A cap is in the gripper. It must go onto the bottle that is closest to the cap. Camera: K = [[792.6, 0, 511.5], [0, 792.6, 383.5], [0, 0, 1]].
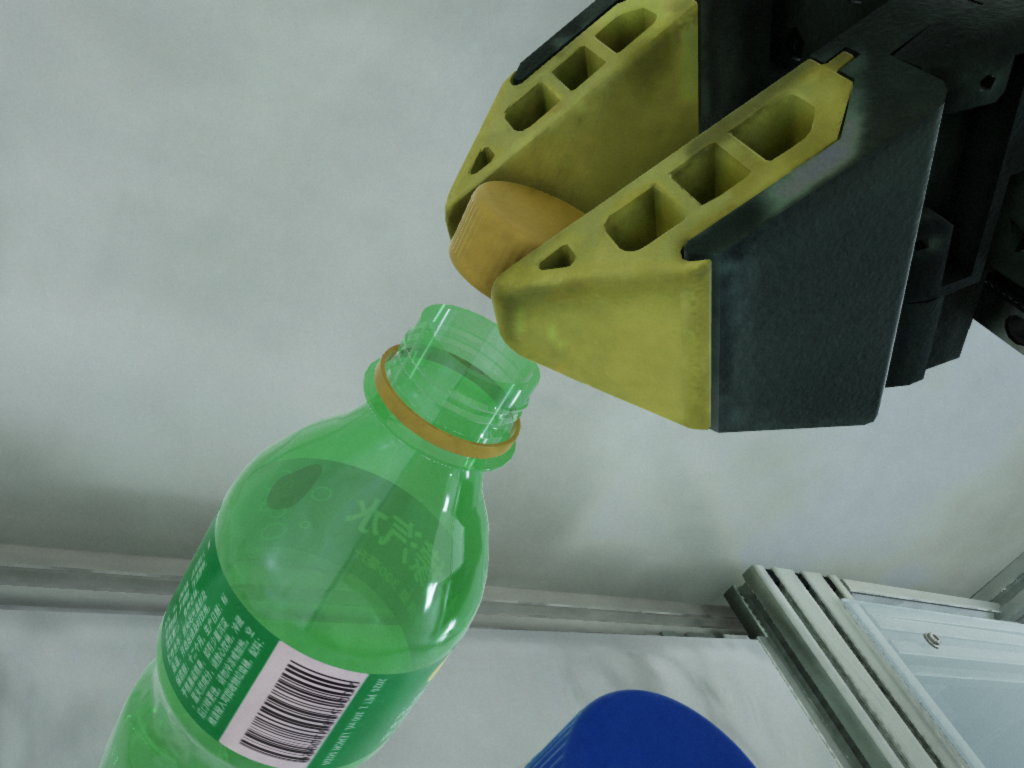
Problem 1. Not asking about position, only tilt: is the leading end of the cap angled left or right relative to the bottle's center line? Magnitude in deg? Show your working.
Leading end at (523, 279)
10 mm back along its center line: (546, 232)
If it were straight, that would be at (550, 234)
The difference has a component of 4.9 px left
At about 5.54 px/mm, that's 4.9 / 5.54 = 0.9 mm
Its rear end leans asin(0.9 / 10) = 5° that way, so its leading end points right
Answer: 5° right

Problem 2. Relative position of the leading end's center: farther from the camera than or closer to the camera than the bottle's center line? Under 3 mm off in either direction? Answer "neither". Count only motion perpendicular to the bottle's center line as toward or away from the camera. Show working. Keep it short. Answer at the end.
Leading end at (523, 279), bottle at (482, 345)
Gap along the axis ≈ 12.2 mm
Pushed straight on, it lands at (491, 330)
Its miss has a component of 17.6 px farther from the camera
Scale that way ≈ 2.14 px/mm
Offset = 17.6 / 2.14 = 8.2 mm
Answer: Farther

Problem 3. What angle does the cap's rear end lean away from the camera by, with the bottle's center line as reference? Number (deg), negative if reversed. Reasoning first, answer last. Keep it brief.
If it were straight, the cap would be seen about 71° from end-on
It's seen about 68° from end-on
Its rear end leans 71 - 68 = 3° closer to the camera, so its leading end points farther from the camera
Answer: -3

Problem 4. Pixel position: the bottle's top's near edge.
(466, 371)

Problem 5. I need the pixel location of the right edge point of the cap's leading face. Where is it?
(594, 316)

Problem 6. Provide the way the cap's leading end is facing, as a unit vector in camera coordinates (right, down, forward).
[-0.41, 0.77, 0.49]

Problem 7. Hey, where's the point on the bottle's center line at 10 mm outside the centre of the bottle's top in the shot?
(508, 301)

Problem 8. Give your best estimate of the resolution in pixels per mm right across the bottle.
5.4

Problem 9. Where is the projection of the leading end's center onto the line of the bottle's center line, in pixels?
(514, 291)

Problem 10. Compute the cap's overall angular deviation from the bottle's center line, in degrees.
6
